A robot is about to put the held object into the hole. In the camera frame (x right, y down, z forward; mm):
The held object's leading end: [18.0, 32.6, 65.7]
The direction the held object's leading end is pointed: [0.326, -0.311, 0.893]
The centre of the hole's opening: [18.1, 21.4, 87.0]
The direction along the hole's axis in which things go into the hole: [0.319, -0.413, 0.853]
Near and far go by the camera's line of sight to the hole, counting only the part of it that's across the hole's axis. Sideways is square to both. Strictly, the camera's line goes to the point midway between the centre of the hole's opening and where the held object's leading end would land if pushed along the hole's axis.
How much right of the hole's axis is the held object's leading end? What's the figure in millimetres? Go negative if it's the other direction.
+7.6

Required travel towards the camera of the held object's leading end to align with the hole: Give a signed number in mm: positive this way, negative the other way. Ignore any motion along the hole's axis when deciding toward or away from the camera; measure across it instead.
+0.7

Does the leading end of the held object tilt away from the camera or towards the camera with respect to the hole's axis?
Away
